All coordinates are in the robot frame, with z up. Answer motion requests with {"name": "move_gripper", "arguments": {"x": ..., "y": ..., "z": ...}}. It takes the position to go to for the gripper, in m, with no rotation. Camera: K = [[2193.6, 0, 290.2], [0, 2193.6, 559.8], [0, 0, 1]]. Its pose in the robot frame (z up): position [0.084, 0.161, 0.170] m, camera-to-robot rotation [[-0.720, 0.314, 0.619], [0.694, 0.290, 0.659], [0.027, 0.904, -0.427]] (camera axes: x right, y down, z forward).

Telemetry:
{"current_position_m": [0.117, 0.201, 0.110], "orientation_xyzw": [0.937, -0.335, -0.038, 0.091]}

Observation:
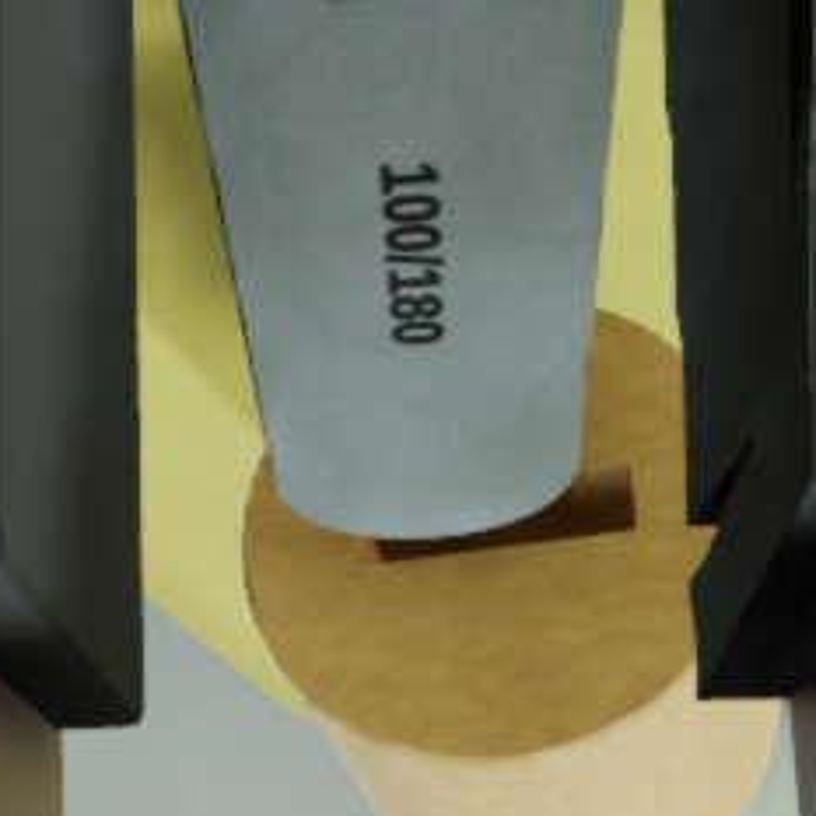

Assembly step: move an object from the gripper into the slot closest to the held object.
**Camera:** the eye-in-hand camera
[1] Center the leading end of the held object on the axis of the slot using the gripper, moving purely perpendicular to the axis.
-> {"name": "move_gripper", "arguments": {"x": 0.115, "y": 0.202, "z": 0.102}}
